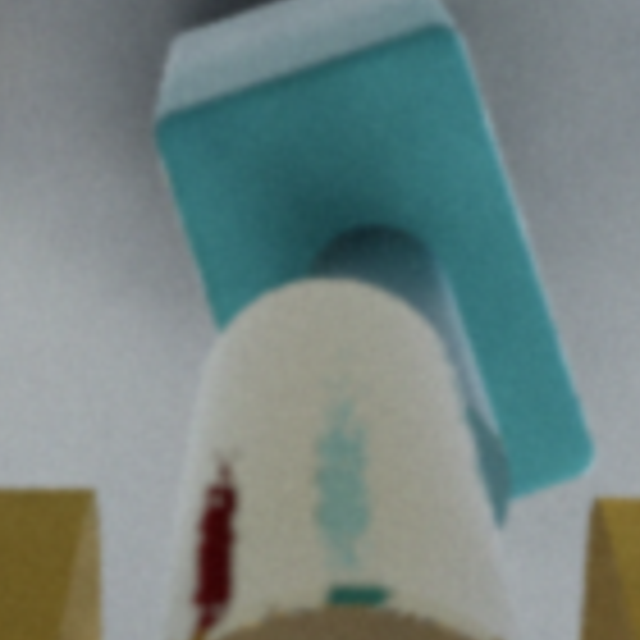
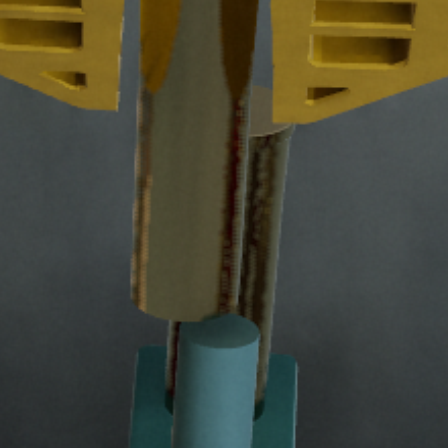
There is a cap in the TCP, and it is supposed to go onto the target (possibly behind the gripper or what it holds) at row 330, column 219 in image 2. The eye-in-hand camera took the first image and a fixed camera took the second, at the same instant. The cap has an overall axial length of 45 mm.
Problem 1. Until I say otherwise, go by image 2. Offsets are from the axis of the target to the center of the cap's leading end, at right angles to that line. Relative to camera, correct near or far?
Near
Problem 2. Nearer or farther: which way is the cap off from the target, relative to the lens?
Farther
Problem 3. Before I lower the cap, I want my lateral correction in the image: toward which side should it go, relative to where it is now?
The right.
